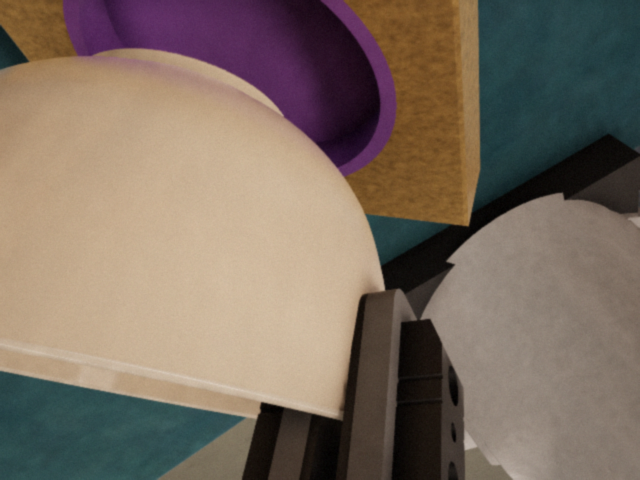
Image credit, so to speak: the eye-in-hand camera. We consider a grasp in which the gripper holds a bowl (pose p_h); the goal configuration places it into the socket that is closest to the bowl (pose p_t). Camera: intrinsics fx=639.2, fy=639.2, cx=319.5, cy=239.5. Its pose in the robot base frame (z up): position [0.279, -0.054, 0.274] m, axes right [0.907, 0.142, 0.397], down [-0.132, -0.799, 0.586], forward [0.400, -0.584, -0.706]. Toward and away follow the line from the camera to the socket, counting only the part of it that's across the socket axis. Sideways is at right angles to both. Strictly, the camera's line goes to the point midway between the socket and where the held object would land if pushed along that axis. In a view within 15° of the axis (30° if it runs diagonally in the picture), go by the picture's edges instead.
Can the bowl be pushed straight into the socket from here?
Not yet. Swing the bowl's tail end 10° left and 7° to the near side, pivoting on its leading end. Shift the bowl 6 mm right and 6 mm to the far side. Then guide it straight in.
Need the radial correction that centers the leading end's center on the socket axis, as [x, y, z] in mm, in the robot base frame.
[4.8, -7.3, -0.8]
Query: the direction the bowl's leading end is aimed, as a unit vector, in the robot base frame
[0.40, 0.60, -0.70]
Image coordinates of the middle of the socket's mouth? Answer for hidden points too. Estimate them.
(228, 81)
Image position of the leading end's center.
(184, 111)
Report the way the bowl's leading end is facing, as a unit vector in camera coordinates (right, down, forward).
[0.17, -0.94, 0.30]
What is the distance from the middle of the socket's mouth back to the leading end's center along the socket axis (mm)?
19
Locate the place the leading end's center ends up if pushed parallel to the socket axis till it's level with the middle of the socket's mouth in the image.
(212, 55)
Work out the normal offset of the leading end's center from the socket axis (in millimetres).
9
